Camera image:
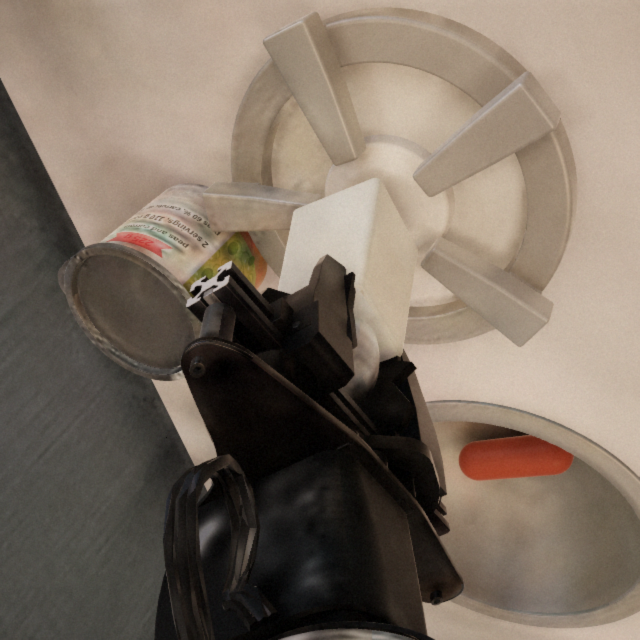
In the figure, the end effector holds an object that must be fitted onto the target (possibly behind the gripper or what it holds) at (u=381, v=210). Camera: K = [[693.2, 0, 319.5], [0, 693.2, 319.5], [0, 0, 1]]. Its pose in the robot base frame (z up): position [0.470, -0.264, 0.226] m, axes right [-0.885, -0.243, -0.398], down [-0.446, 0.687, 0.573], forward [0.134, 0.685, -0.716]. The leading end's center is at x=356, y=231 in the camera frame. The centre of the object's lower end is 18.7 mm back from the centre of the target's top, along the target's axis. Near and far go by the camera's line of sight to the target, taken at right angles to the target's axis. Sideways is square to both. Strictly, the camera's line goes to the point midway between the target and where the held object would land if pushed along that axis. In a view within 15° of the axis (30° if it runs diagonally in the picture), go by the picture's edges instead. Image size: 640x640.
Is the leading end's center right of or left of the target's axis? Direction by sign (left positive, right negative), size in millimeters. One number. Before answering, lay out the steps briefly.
Leading end at x=356, y=231, target at x=381, y=210
Gap along the axis ≈ 18.7 mm
Pushed straight on, it lands at x=374, y=207
Its miss has a component of 6.9 px left
Scale that way ≈ 2.74 px/mm
Offset = 6.9 / 2.74 = 2.5 mm
Answer: 2.5
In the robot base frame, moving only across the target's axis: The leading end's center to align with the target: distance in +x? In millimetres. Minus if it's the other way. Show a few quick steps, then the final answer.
Move right ≈ 2.5 mm, along [-0.97, 0.23, 0.00]
Move away from the camera ≈ -0.7 mm, along [0.23, 0.97, 0.00]
x: 2.5 × -0.97 + -0.7 × 0.23 = -2.6 mm
Answer: -2.6
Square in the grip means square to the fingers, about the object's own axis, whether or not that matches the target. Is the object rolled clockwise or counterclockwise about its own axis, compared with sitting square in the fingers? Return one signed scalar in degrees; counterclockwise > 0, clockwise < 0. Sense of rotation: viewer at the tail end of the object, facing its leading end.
-5
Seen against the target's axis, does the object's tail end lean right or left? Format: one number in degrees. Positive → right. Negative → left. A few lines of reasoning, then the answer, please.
Leading end at x=356, y=231
20 mm back along its center line: x=350, y=266
If it were straight, that would be at x=333, y=261
The difference has a component of 15.7 px right
At about 3.08 px/mm, that's 15.7 / 3.08 = 5.1 mm
Its tail end leans asin(5.1 / 20) = 15° that way, so its leading end points left
Answer: 15
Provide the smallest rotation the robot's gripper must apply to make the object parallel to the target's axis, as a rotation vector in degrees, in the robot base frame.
[-2, 16, 0]
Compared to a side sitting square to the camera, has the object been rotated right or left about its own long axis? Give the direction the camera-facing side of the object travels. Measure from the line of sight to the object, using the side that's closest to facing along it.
left
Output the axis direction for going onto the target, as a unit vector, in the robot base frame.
[0.00, 0.00, -1.00]
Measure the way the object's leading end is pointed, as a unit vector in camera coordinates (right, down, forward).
[0.14, -0.65, 0.75]
